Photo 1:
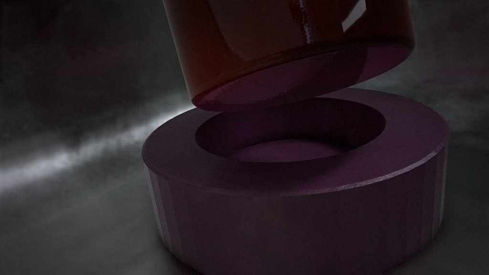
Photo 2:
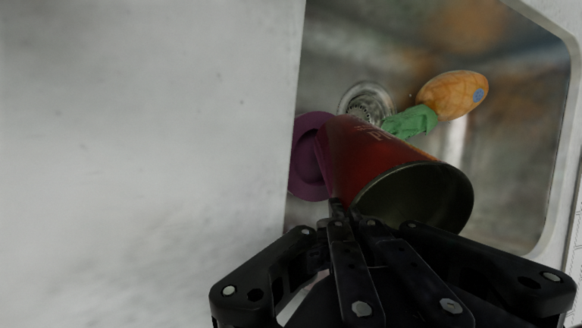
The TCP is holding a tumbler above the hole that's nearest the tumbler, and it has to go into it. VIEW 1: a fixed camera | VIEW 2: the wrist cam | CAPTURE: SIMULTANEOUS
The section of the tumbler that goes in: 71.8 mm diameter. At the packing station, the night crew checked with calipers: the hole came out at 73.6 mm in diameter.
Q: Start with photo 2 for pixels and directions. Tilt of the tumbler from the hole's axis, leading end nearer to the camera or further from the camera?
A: Further

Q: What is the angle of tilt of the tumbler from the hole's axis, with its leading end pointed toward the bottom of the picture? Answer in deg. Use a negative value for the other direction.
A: -22

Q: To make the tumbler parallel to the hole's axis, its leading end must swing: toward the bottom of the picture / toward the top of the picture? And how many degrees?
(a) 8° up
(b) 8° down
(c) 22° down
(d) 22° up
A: c

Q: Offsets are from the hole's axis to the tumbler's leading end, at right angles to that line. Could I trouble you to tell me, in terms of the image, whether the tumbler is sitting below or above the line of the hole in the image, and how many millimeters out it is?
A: Above, 20.6 mm

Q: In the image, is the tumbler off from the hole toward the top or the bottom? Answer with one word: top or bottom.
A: top

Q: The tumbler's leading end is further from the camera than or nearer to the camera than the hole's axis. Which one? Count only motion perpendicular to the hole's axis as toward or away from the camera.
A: Further

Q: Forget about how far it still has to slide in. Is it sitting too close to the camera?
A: No
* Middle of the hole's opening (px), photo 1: [287, 123]
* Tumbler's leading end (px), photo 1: [300, 85]
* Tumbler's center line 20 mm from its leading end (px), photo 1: [286, 25]
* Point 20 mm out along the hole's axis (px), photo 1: [283, 73]
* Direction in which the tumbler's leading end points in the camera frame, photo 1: [0.21, 0.97, -0.09]
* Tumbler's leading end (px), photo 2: [341, 142]
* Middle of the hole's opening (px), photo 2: [319, 157]
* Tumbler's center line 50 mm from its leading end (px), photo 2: [357, 160]
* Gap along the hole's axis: 21.0 mm
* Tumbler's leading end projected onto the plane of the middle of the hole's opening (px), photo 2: [332, 141]
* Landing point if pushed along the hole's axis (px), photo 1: [304, 146]

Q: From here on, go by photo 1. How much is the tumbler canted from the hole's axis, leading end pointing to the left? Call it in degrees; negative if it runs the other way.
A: -9

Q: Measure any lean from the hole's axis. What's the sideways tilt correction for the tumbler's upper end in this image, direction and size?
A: Right, 9°
